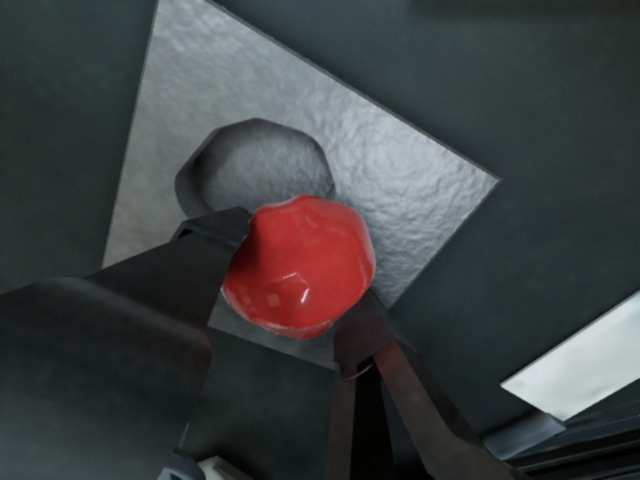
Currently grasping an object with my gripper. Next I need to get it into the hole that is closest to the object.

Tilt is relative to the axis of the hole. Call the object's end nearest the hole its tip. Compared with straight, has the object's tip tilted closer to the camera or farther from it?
Farther from the camera.

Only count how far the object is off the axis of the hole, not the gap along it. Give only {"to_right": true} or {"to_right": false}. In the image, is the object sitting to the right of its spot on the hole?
{"to_right": true}

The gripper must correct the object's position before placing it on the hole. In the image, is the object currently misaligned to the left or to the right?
To the right

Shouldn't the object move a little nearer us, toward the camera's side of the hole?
Yes

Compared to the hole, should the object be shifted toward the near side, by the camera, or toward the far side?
Toward the near side, 16.2 mm.

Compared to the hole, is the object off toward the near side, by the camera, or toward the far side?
Toward the far side, 16.2 mm.

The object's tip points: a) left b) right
a

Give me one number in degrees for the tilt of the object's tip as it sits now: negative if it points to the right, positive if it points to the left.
+6°

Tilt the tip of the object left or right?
Right
